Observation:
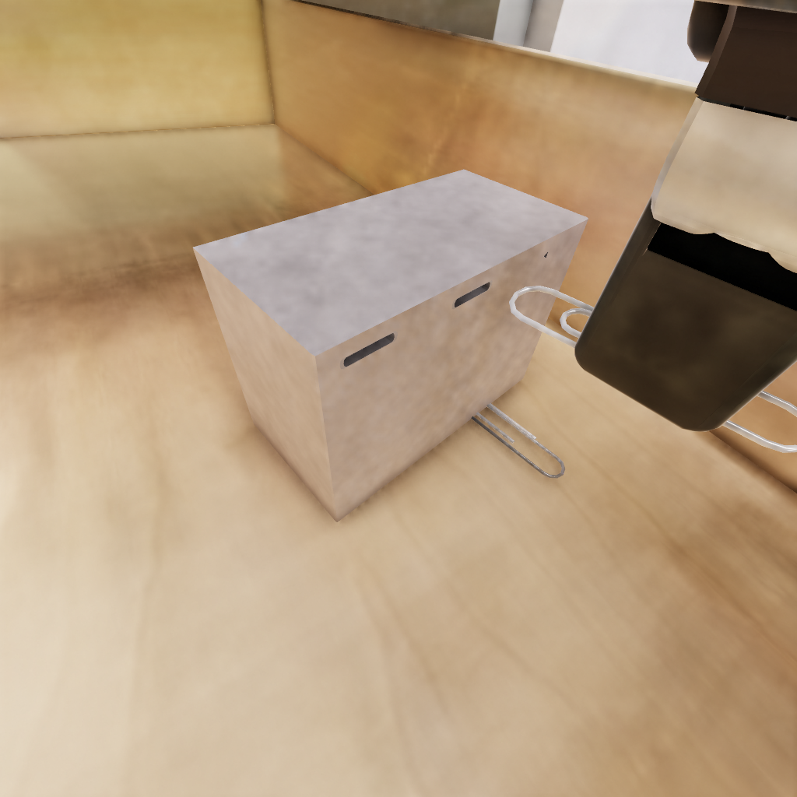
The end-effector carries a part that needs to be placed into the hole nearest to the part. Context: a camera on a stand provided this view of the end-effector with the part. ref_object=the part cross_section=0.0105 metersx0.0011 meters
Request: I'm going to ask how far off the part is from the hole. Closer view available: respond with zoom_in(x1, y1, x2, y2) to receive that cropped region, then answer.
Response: zoom_in(410, 150, 630, 370)
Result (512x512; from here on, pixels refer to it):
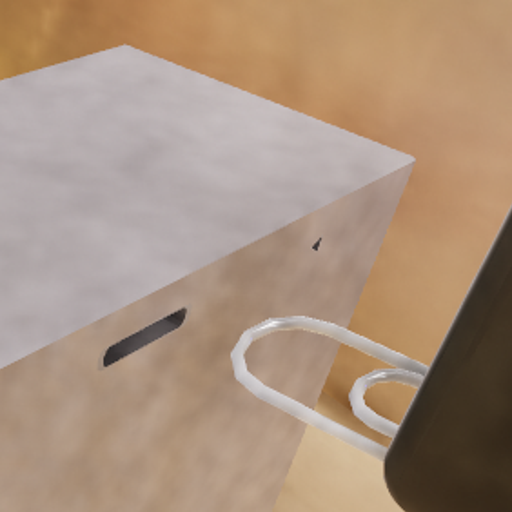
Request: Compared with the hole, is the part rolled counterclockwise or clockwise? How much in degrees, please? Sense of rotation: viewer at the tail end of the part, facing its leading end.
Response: 12° counterclockwise
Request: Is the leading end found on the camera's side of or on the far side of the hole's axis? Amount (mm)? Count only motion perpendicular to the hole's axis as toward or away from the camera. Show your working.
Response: Leading end at (242, 334), hole at (146, 336)
Gap along the axis ≈ 8.1 mm
Pushed straight in, it lands at (168, 293)
Its miss has a component of 1.8 px towards the camera
Scale that way ≈ 5.22 px/mm
Offset = 1.8 / 5.22 = 0.3 mm
Answer: 0.3 mm to the camera's side
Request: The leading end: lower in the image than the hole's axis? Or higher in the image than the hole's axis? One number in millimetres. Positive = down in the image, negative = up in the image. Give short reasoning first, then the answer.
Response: Leading end at (242, 334), hole at (146, 336)
Gap along the axis ≈ 8.1 mm
Pushed straight in, it lands at (168, 293)
Its miss has a component of 48.1 px up in the image
Scale that way ≈ 11.86 px/mm
Offset = 48.1 / 11.86 = 4.1 mm
Answer: -4.1
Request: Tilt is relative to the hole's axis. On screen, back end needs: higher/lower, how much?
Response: Lower, 2°
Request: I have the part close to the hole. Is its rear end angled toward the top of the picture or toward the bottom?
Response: Top
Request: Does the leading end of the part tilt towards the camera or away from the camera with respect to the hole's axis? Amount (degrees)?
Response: 1° away
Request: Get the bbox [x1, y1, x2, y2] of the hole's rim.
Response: [103, 307, 185, 366]
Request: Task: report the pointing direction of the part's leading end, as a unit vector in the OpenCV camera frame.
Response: [-0.69, -0.54, 0.49]
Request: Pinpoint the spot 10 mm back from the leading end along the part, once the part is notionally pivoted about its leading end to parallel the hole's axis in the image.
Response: (345, 389)
